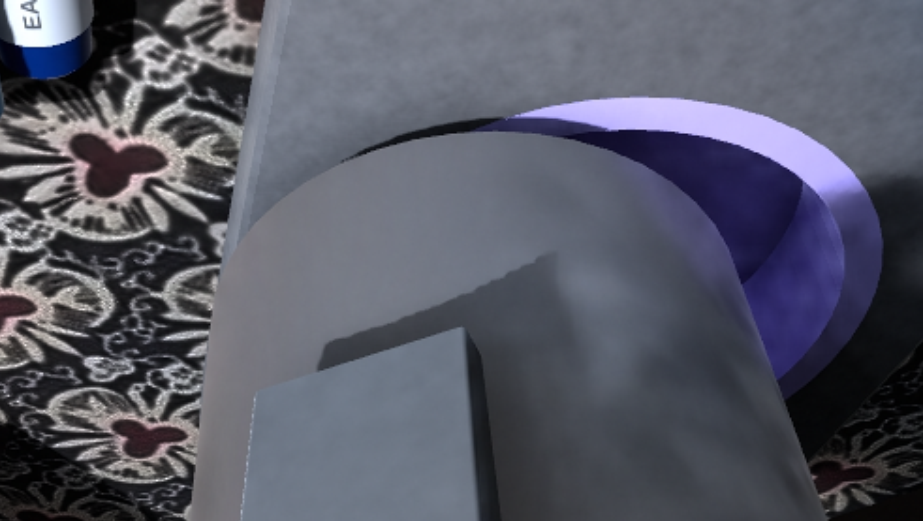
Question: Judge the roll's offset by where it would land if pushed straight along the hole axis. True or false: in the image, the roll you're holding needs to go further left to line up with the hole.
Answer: False
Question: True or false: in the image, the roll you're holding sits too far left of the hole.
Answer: True
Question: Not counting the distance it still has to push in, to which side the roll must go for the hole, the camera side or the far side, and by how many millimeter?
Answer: To the far side, 9.9 mm.
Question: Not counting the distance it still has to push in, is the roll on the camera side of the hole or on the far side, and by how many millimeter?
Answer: On the camera side, 9.9 mm.
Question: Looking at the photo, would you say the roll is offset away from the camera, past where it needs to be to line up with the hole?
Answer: No
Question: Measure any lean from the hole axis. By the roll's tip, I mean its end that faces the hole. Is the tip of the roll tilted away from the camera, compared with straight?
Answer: Yes
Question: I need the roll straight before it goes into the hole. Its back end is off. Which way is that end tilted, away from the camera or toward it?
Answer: Toward the camera.
